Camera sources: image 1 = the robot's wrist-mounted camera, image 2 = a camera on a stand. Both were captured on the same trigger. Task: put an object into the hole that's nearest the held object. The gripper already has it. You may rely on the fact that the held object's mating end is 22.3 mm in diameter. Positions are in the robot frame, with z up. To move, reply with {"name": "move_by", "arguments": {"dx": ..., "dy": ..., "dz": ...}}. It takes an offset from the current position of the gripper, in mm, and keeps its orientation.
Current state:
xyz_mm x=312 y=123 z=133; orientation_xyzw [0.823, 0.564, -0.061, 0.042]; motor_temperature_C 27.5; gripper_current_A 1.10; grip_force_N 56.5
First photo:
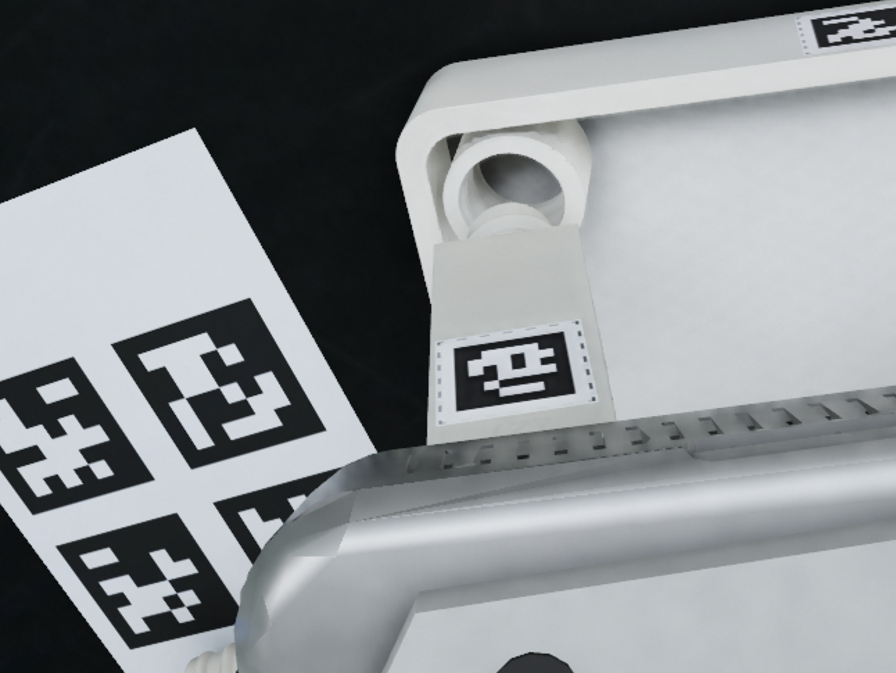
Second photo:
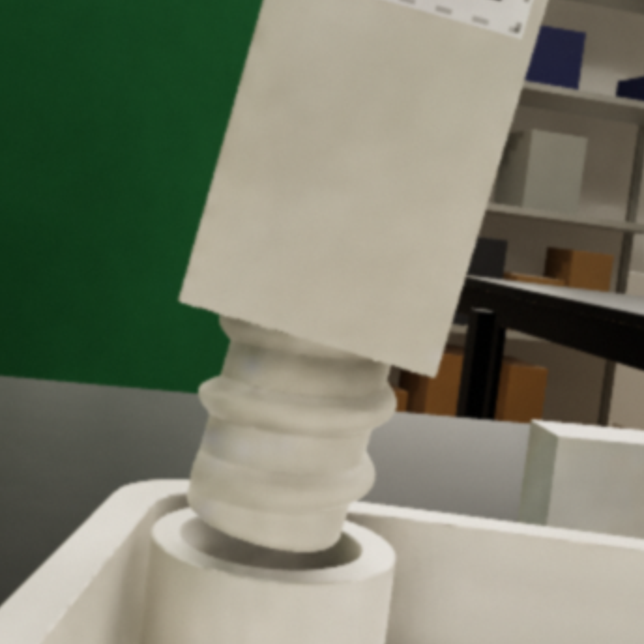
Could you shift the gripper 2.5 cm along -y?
{"name": "move_by", "arguments": {"dx": 0, "dy": -25, "dz": 0}}

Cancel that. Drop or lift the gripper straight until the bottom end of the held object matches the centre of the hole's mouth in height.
{"name": "move_by", "arguments": {"dx": 0, "dy": 0, "dz": -4}}
